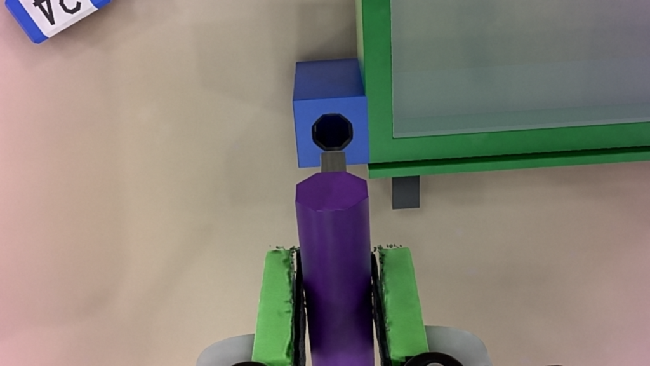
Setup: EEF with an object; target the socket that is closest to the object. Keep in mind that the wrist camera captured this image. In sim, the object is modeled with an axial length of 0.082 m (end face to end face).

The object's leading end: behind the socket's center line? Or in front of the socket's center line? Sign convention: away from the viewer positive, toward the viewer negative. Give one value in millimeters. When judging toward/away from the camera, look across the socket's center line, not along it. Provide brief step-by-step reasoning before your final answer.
Leading end at [333, 158], socket at [332, 132]
Gap along the axis ≈ 34.9 mm
Pushed straight in, it lands at [330, 119]
Its miss has a component of 13.1 px toward the viewer
Scale that way ≈ 2.47 px/mm
Offset = 13.1 / 2.47 = 5.3 mm
Final answer: -5.3
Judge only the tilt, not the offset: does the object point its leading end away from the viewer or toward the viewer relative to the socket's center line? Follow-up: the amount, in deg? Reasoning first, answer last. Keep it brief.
Leading end at [333, 158]
50 mm back along its center line: [337, 251]
If it were straight, that would be at [338, 239]
The difference has a component of 11.7 px away from the viewer
At about 3.23 px/mm, that's 11.7 / 3.23 = 3.6 mm
Its rear end leans asin(3.6 / 50) = 4° that way, so its leading end points toward the viewer
Final answer: toward, 4°
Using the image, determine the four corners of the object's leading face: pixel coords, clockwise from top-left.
[321, 150], [343, 148], [344, 167], [323, 168]
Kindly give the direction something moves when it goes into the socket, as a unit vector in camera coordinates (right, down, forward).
[-0.01, -0.45, 0.89]
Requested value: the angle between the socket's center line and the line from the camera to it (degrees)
23°
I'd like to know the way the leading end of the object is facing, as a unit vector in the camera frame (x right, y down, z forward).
[-0.01, -0.52, 0.86]
